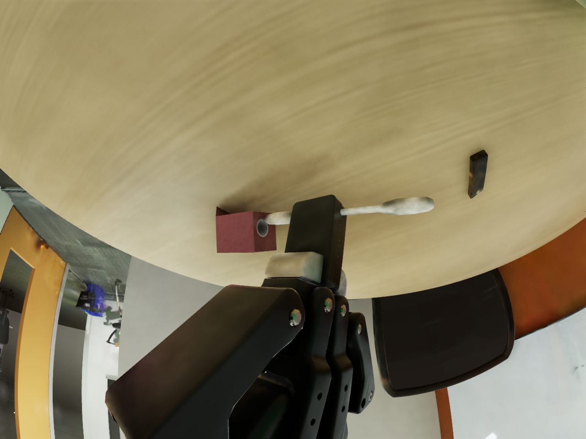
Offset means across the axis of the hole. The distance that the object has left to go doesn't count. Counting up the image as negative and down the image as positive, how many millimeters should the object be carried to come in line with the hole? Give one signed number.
+4.1 mm
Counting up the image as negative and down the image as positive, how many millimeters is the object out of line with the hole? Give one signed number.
-4.1 mm
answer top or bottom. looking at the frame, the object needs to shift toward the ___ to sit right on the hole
bottom
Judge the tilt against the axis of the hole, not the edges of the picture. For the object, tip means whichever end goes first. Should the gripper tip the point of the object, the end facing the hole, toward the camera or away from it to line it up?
Toward the camera
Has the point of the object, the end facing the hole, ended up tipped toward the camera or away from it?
Away from it
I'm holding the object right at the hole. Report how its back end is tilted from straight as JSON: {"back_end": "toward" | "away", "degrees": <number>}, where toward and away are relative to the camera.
{"back_end": "toward", "degrees": 6}
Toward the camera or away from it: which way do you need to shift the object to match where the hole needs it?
Toward
